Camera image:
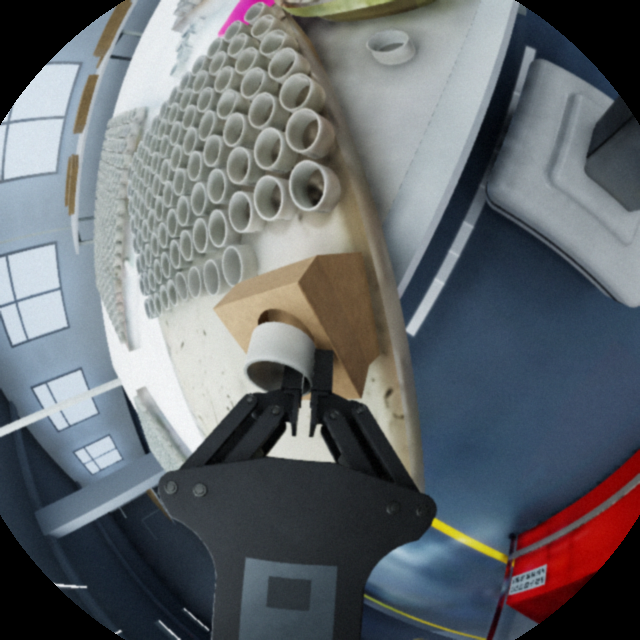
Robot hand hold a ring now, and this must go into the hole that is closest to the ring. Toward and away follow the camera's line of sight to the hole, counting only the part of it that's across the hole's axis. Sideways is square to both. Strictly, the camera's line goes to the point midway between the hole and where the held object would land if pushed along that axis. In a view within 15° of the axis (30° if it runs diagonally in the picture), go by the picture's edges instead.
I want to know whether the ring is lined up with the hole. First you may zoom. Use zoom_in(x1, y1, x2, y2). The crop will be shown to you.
zoom_in(240, 260, 370, 390)
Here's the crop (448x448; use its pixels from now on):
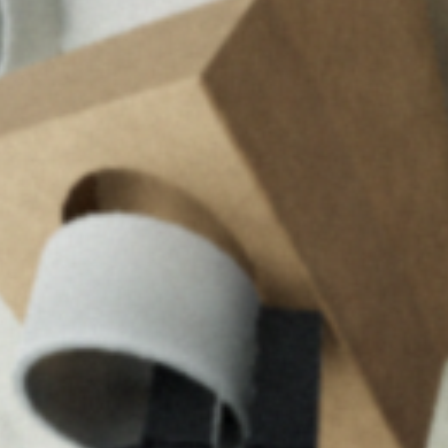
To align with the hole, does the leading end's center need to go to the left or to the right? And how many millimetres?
Left, 0.6 mm
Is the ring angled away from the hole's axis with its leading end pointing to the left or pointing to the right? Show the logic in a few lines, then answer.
Leading end at [153, 296]
10 mm back along its center line: [143, 361]
If it were straight, that would be at [123, 351]
The difference has a component of 22.6 px to the right
At about 8.06 px/mm, that's 22.6 / 8.06 = 2.8 mm
Its back end leans asin(2.8 / 10) = 16° that way, so its leading end points to the left
So: Left
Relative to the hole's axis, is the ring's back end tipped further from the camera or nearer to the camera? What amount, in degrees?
Further, 3°
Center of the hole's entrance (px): [161, 272]
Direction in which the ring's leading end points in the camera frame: [0.05, -0.76, 0.65]
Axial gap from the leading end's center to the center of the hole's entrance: 5.5 mm
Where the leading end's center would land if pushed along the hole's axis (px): [169, 268]
